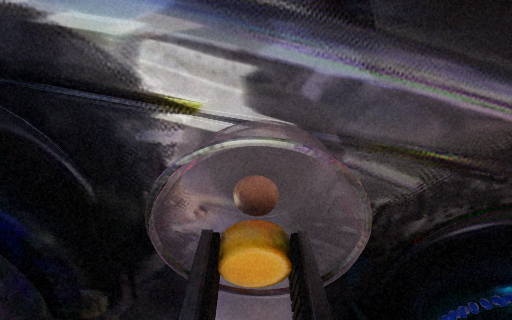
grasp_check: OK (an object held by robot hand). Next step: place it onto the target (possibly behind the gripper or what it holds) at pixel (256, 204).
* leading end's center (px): (255, 241)
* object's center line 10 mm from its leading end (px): (254, 260)
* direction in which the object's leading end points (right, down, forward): [0.02, -0.58, 0.82]
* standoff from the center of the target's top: 1.7 cm
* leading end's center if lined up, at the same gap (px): (255, 231)
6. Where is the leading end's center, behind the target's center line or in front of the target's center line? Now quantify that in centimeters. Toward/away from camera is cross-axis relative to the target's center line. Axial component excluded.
0.7 cm behind
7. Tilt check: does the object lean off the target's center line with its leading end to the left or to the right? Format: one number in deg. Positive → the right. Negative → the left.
0
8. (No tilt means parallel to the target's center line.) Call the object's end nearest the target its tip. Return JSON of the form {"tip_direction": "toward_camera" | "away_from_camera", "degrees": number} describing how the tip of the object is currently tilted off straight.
{"tip_direction": "toward_camera", "degrees": 3}
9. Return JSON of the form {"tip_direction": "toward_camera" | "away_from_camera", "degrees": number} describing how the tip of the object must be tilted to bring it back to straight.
{"tip_direction": "away_from_camera", "degrees": 3}
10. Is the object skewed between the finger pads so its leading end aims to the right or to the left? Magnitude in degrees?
1° right
